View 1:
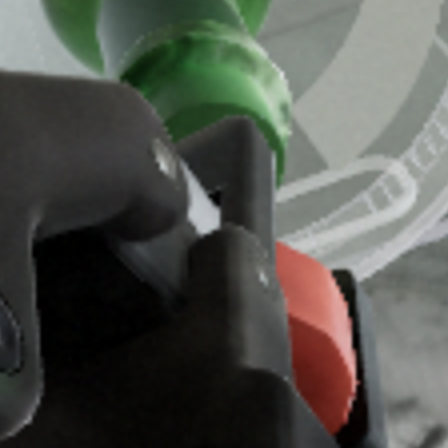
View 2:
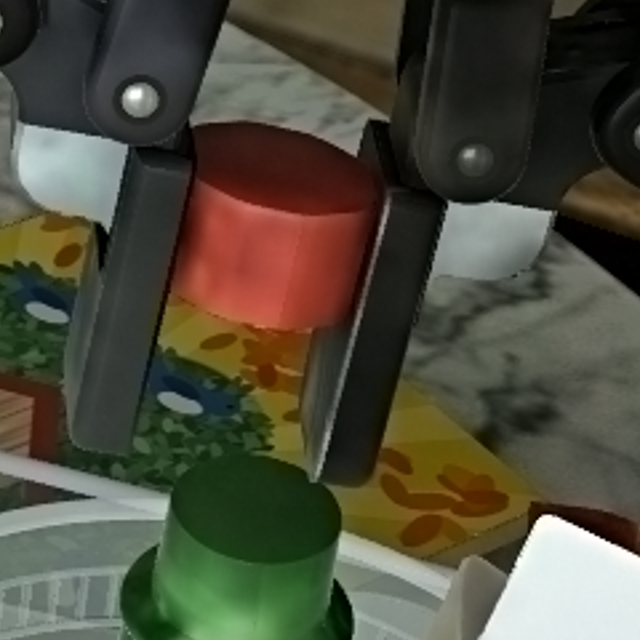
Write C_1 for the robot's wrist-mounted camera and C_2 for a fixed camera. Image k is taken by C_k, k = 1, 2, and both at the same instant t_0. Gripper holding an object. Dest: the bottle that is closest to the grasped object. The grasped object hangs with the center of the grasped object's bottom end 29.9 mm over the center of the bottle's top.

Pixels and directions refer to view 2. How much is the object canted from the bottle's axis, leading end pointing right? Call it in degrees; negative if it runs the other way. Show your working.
Leading end at (251, 280)
10 mm back along its center line: (271, 201)
If it were straight, that would be at (264, 207)
The difference has a component of 5.8 px right
At about 9.07 px/mm, that's 5.8 / 9.07 = 0.6 mm
Its rear end leans asin(0.6 / 10) = 3° that way, so its leading end points left
Final answer: -3
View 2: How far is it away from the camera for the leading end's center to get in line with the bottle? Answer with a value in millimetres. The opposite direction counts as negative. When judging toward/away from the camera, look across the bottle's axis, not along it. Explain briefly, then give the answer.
View 2: leading end at (251, 280), bottle at (256, 507)
View 1: leading end at (249, 319), bottle at (214, 168)
Let g be the gap along the axis, d the offset away from view 2's camera, and s the offset to the right in view 2
s ≈ -5.1 mm
In view 2 it looks 24.8 mm out along the axis: 0.78 g + 0.62 d + 0.01 s = 24.8
In view 1 it looks -1.9 mm across the axis (right is positive): -1.0 d - 0.09 s = -1.9
Solving: g = 30.0 mm, d = 2.4 mm
Final answer: -2.4
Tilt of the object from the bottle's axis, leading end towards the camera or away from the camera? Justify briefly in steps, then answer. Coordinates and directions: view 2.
If it were straight, the object would be seen about 55° from end-on
It's seen about 64° from end-on
Its rear end leans 64 - 55 = 9° away from the camera, so its leading end points towards the camera
Final answer: towards
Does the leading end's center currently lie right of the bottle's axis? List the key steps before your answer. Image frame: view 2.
Leading end at (251, 280), bottle at (256, 507)
Gap along the axis ≈ 29.9 mm
Pushed straight on, it lands at (215, 487)
Its miss has a component of 44.1 px left
Scale that way ≈ 8.58 px/mm
Offset = 44.1 / 8.58 = 5.1 mm
Final answer: no
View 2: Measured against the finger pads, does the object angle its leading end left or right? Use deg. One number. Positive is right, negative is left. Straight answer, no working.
0
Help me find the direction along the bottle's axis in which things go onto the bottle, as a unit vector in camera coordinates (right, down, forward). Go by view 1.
[-0.19, -0.35, 0.92]
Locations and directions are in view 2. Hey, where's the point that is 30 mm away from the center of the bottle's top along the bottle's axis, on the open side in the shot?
(294, 300)
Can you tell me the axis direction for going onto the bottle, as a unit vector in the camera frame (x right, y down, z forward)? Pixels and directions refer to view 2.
[-0.12, 0.79, 0.60]
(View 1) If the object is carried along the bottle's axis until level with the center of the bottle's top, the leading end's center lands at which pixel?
(212, 204)
